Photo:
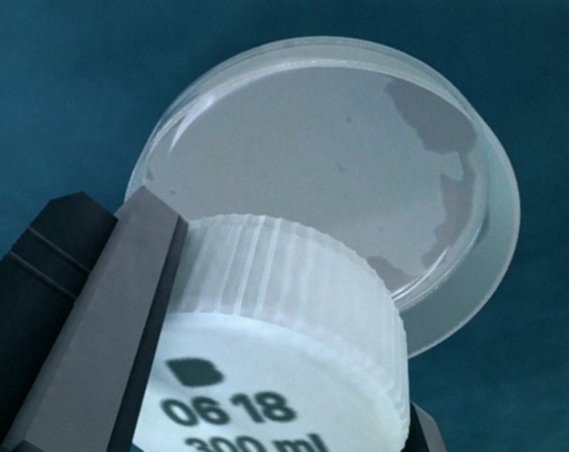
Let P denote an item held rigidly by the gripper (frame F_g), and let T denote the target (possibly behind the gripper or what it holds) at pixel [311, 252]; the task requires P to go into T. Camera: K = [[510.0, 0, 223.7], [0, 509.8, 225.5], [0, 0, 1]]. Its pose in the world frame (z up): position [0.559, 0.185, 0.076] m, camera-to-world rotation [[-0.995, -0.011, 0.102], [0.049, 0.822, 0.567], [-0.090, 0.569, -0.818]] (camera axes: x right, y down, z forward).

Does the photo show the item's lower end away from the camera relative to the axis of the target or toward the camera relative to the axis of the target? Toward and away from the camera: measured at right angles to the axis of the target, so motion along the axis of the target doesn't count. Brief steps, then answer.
Leading end at (259, 316), target at (311, 252)
Gap along the axis ≈ 9.2 mm
Pushed straight in, it lands at (261, 276)
Its miss has a component of 23.5 px away from the camera
Scale that way ≈ 4.88 px/mm
Offset = 23.5 / 4.88 = 4.8 mm
Answer: away

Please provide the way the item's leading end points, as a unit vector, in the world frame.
[-0.14, -0.08, -0.99]

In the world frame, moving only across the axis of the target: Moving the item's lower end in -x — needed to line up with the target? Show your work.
Move right ≈ 8.0 mm, along [-1.00, -0.03, 0.00]
Move away from the camera ≈ -4.8 mm, along [-0.03, 1.00, 0.00]
x: 8.0 × -1.0 + -4.8 × -0.03 = -7.9 mm
Answer: yes

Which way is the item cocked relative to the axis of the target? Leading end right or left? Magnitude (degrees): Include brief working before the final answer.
Leading end at (259, 316)
10 mm back along its center line: (246, 372)
If it were straight, that would be at (256, 369)
The difference has a component of 10.3 px left
At about 7.5 px/mm, that's 10.3 / 7.5 = 1.4 mm
Its rear end leans asin(1.4 / 10) = 8° that way, so its leading end points right
Answer: 8° right

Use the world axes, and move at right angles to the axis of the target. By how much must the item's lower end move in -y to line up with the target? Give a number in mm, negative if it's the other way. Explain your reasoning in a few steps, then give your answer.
Move right ≈ 8.0 mm, along [-1.00, -0.03, 0.00]
Move away from the camera ≈ -4.8 mm, along [-0.03, 1.00, 0.00]
y: 8.0 × -0.03 + -4.8 × 1.0 = -5.0 mm
Answer: 5.0
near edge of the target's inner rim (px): (315, 65)
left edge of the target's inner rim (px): (129, 253)
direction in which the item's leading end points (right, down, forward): [0.22, -0.62, 0.75]
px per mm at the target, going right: 6.5
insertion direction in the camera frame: [0.09, -0.57, 0.82]
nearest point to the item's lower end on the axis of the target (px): (314, 291)
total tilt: 9°
